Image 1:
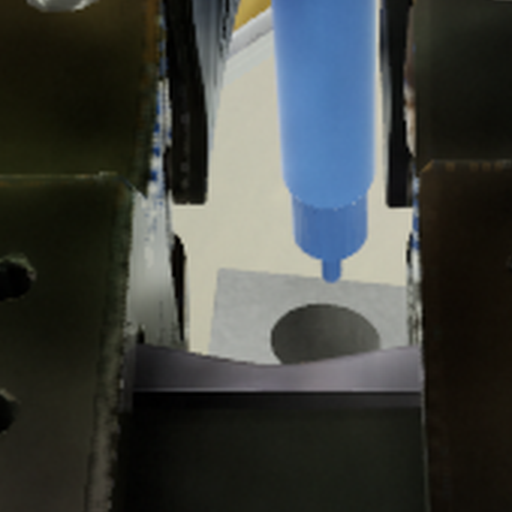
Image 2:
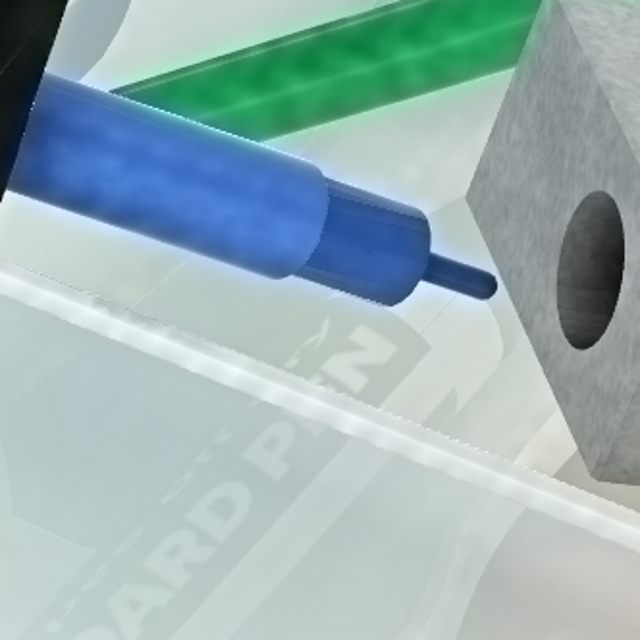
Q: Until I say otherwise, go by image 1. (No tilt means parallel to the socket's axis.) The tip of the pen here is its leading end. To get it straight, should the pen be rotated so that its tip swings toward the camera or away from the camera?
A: Toward the camera
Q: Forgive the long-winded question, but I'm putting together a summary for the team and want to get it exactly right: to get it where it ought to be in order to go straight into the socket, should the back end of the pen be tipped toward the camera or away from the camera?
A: Away
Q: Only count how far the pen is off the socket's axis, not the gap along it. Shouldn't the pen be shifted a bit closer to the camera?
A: Yes
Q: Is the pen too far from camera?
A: Yes
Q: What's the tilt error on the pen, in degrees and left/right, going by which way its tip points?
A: 5° right
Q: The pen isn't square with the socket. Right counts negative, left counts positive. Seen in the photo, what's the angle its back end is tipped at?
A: 5°
